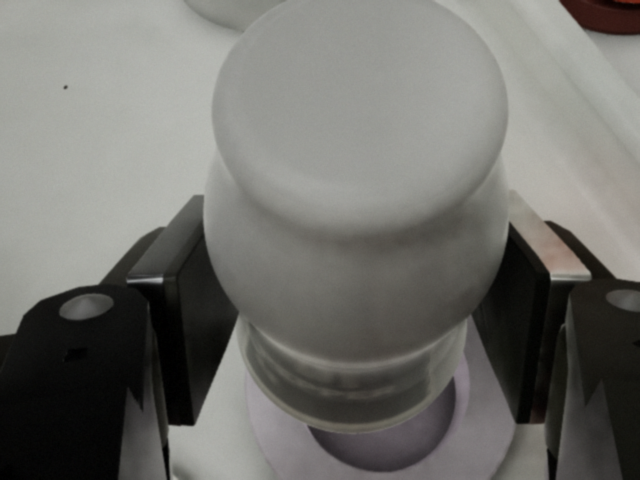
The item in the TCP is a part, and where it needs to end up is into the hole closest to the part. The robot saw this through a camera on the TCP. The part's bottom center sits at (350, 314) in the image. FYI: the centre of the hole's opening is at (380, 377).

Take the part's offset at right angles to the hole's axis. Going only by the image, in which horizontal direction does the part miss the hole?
Leftward
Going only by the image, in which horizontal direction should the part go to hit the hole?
Rightward
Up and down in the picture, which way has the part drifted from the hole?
Up
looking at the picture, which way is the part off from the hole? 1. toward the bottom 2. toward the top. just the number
2
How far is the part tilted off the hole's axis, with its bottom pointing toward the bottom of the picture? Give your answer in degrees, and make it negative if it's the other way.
+3.2
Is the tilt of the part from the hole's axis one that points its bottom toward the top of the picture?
No
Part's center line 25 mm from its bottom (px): (352, 266)
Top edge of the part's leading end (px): (348, 213)
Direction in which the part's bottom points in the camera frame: [0.03, 0.42, 0.91]
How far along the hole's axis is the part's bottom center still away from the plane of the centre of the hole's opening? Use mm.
Hard to tell from nearly end-on: probably 38 to 55 mm. A side view would settle it.
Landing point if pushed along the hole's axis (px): (351, 355)
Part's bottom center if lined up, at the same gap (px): (389, 343)
